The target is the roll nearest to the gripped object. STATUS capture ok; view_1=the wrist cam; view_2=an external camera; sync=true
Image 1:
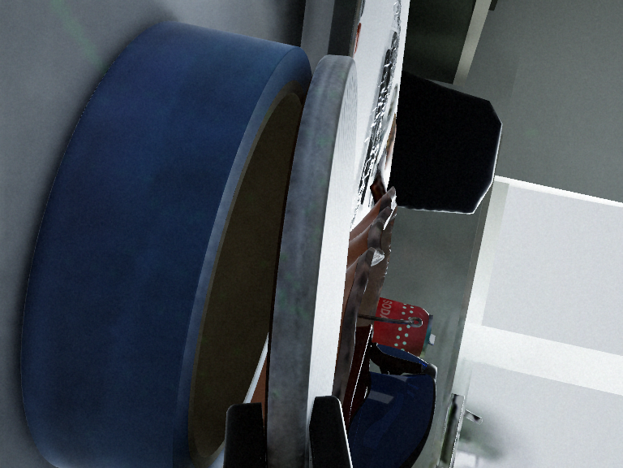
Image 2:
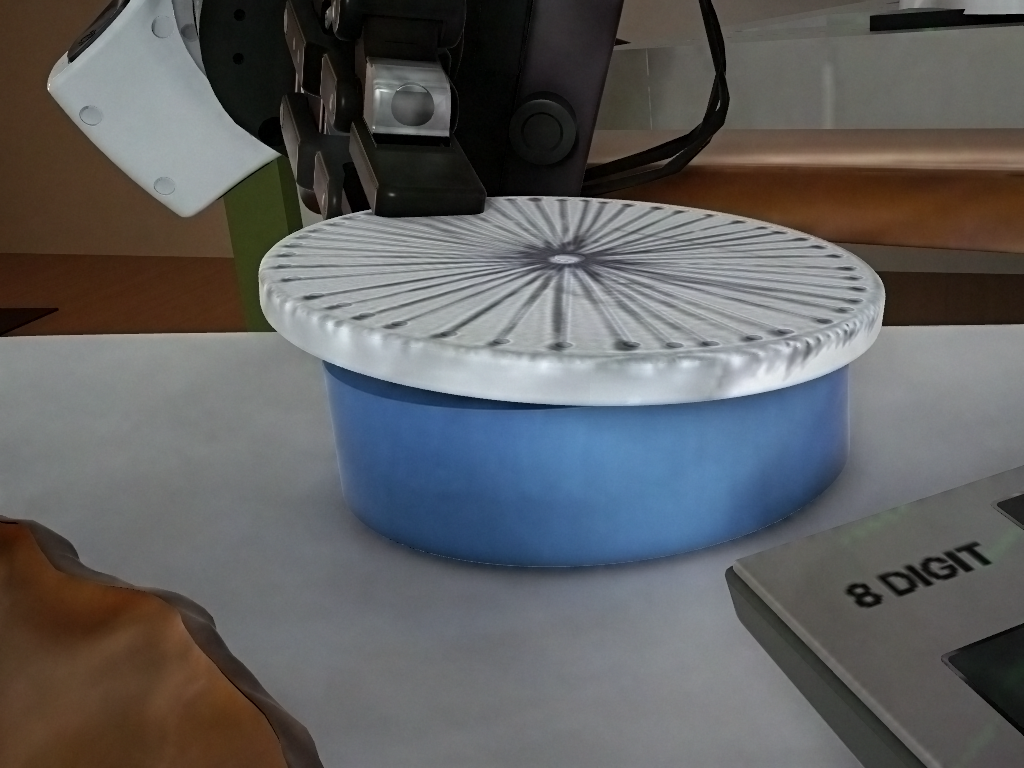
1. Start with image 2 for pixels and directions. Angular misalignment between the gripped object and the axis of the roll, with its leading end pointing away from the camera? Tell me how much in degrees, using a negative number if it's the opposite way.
2.2

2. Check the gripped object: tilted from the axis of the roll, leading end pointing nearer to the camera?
no

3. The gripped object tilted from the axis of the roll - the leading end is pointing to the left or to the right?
left

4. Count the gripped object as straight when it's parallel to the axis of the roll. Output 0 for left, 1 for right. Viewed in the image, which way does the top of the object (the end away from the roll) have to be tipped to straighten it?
0

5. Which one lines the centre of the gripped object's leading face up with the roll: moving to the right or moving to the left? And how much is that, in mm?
right, 2.0 mm

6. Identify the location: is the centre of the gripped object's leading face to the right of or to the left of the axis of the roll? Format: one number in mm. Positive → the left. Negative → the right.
2.0

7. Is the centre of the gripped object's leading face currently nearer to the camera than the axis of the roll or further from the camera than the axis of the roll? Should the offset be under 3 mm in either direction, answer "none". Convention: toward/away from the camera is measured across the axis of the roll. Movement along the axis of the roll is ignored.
nearer

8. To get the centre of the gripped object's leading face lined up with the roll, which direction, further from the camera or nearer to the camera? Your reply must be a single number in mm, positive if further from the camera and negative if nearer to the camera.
16.1
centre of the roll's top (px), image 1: (257, 274)
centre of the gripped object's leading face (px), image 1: (303, 277)
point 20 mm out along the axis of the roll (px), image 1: (348, 296)
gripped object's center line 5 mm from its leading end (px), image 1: (324, 279)
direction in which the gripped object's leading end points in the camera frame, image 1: [-0.99, -0.10, 0.10]
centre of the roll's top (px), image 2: (580, 320)
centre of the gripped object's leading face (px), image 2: (567, 301)
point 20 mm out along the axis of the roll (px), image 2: (571, 213)
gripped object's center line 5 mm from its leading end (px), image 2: (569, 273)
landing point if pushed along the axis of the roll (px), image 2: (571, 345)
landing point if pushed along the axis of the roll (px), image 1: (271, 269)

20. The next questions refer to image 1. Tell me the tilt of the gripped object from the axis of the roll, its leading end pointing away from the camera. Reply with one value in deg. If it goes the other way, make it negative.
-0.5

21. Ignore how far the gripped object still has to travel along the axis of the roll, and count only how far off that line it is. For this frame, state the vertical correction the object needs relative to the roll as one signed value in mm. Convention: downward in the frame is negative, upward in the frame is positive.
-1.7 mm

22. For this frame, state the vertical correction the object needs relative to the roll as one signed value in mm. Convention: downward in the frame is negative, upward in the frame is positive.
-1.7 mm
